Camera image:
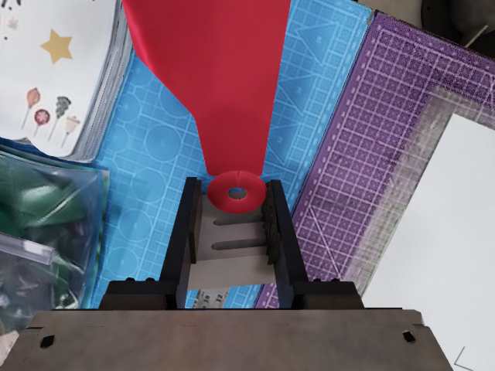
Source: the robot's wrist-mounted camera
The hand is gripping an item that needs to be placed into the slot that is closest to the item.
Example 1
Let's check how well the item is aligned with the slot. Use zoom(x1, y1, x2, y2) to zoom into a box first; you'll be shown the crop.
zoom(70, 0, 350, 280)
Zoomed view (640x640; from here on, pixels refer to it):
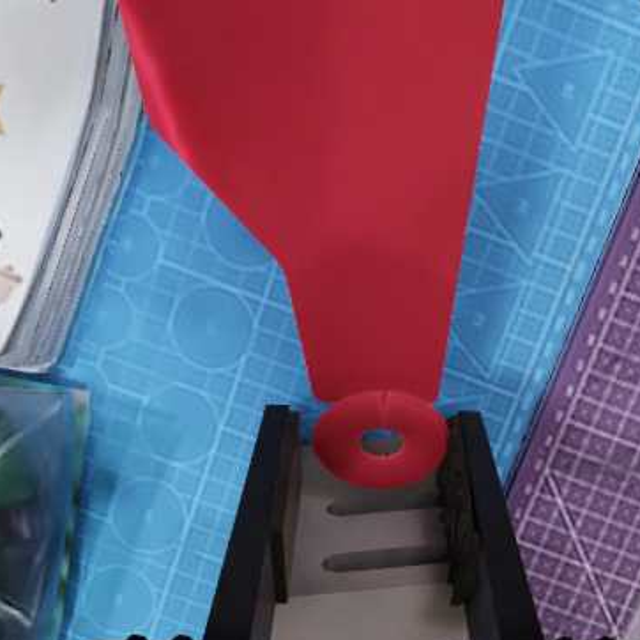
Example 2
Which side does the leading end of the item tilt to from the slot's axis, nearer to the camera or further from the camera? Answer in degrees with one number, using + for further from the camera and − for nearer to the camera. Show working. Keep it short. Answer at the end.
If it were straight, the item would be seen about 49° from end-on
It's seen about 44° from end-on
Its rear end leans 49 - 44 = 5° nearer to the camera, so its leading end points further from the camera
Final answer: 5
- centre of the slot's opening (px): [391, 503]
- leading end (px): [388, 487]
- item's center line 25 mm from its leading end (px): [379, 425]
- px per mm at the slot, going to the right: 3.2
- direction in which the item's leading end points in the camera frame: [0.08, 0.76, 0.65]
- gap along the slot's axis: 6.5 mm
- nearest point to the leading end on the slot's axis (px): [389, 487]
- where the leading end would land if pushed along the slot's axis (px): [390, 503]
